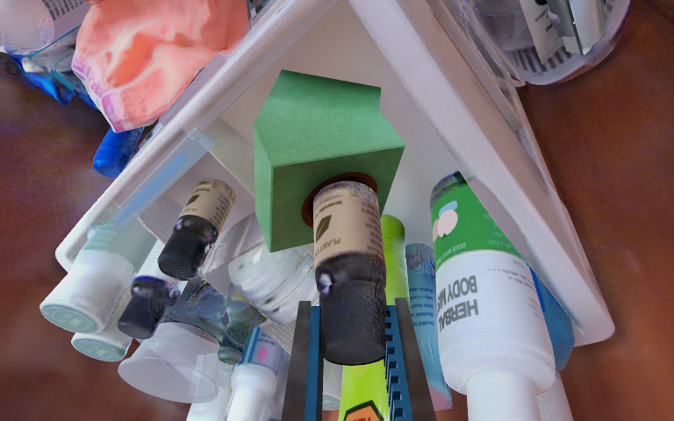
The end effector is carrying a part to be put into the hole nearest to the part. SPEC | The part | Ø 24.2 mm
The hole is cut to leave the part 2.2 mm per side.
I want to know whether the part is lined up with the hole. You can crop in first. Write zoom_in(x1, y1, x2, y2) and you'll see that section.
zoom_in(160, 61, 520, 421)
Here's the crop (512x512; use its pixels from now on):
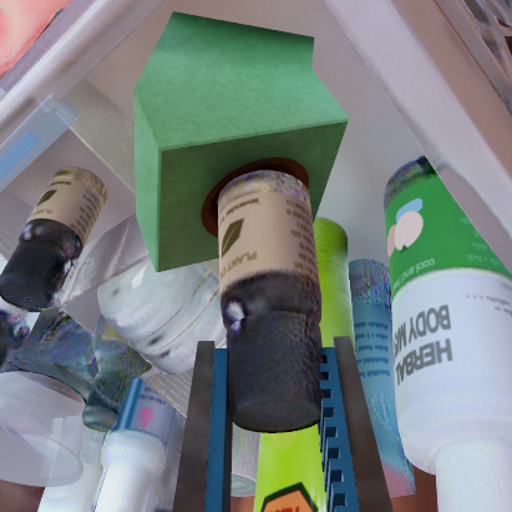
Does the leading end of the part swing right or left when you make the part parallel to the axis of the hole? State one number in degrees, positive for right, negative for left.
-18.2
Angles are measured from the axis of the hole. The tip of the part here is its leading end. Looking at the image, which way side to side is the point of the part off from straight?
Right
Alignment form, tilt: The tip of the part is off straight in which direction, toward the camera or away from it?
The tip is off straight by 7.5° away from the camera.
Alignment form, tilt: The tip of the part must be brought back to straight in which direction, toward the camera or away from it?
The tip must be brought back 7.5° toward the camera.
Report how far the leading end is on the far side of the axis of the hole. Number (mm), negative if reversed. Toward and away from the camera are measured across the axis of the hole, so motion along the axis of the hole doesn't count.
-8
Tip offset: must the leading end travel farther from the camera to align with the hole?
Yes
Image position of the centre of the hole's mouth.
(256,201)
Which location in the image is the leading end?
(263,198)
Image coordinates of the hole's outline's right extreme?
(300,177)
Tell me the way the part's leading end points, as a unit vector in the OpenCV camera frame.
[-0.04, -0.77, 0.64]
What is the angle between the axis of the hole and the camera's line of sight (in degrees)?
53.6
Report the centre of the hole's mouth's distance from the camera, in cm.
15.8 cm
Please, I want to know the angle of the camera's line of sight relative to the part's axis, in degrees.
48.8
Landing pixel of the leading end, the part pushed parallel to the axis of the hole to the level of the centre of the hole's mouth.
(254,181)
